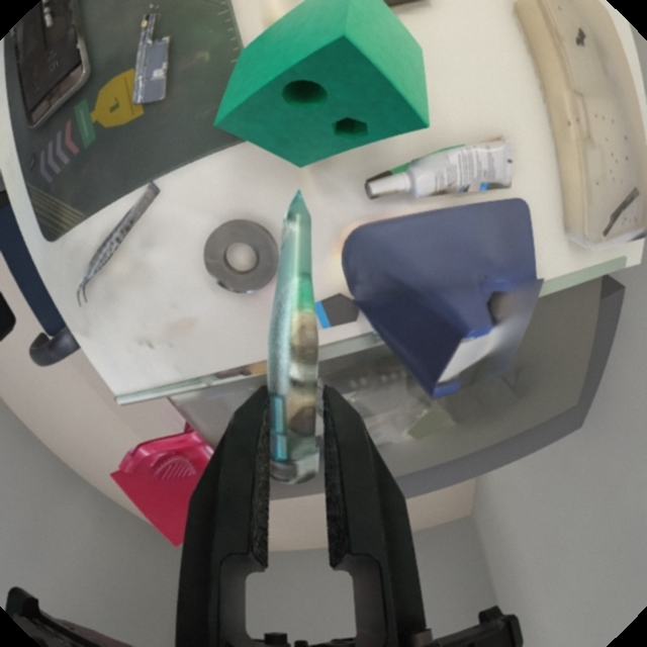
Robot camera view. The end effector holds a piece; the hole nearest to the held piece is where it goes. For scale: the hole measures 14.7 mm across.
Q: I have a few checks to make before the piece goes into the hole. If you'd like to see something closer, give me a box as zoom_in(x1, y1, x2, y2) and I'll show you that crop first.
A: zoom_in(130, 0, 520, 390)
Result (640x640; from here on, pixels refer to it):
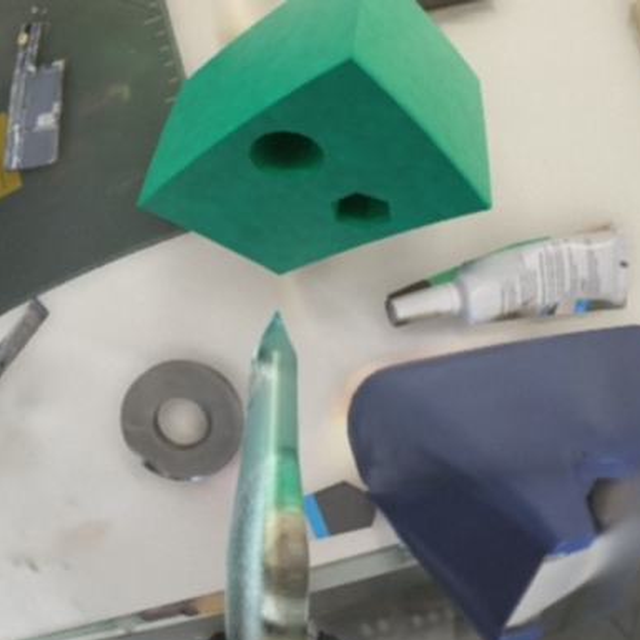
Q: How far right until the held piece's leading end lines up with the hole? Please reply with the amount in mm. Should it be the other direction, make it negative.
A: -3.1
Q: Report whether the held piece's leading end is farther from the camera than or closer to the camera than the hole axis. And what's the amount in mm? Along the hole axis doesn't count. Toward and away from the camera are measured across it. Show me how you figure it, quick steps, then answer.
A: Leading end at [277, 308], hole at [286, 156]
Gap along the axis ≈ 32.8 mm
Pushed straight in, it lands at [298, 174]
Its miss has a component of 16.1 px farther from the camera
Scale that way ≈ 3.08 px/mm
Offset = 16.1 / 3.08 = 5.2 mm
So: Farther, 5.2 mm
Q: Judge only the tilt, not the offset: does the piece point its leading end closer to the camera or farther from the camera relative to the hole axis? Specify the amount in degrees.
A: Closer, 6 deg
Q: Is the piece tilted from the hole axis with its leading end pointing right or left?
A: Left
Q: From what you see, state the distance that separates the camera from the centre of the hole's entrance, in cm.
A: 10.4 cm
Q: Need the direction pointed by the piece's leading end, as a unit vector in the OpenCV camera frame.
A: [0.04, -0.99, -0.12]
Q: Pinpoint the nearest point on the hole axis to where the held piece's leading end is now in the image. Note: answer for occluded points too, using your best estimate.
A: [261, 293]
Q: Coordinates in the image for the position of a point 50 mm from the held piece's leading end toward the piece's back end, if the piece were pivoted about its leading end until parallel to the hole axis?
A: [243, 590]
